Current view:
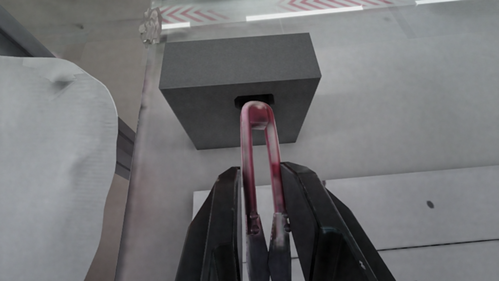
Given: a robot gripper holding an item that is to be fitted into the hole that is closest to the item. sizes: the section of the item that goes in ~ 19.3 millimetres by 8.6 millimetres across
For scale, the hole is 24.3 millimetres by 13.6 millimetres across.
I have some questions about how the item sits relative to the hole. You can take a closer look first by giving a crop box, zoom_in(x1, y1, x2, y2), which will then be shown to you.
zoom_in(140, 50, 300, 210)
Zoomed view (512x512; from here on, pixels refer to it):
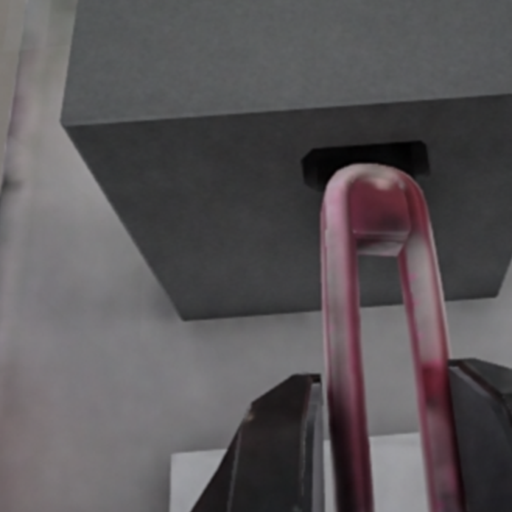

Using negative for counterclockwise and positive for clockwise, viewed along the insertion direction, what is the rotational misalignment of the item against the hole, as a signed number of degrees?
+13°

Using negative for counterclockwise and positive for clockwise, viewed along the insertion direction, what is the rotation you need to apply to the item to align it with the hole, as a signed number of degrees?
-13°

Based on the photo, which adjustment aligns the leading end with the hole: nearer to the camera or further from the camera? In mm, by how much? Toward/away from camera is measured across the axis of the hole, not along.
further, 0.2 mm

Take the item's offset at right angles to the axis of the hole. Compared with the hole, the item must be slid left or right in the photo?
Left

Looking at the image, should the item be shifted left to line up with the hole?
Yes

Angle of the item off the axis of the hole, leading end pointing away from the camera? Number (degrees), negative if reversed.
1

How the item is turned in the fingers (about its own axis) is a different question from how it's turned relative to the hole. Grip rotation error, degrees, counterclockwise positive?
-14°

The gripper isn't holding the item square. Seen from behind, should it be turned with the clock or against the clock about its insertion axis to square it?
It should be turned against the clock.

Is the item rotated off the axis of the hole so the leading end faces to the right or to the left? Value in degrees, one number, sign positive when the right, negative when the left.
1

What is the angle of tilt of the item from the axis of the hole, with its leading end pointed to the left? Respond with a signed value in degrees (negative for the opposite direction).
-1

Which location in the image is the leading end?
[371, 171]

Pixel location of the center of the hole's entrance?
[367, 167]

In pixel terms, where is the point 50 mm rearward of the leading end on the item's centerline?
[394, 439]

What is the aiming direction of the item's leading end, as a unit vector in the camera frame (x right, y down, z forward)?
[-0.06, -0.89, 0.46]

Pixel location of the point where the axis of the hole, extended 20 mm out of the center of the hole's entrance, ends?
[376, 261]

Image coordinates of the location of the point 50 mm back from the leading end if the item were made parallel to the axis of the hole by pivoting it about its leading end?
[399, 440]

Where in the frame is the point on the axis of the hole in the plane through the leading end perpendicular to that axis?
[367, 172]

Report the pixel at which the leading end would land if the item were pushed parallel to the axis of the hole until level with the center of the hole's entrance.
[370, 166]
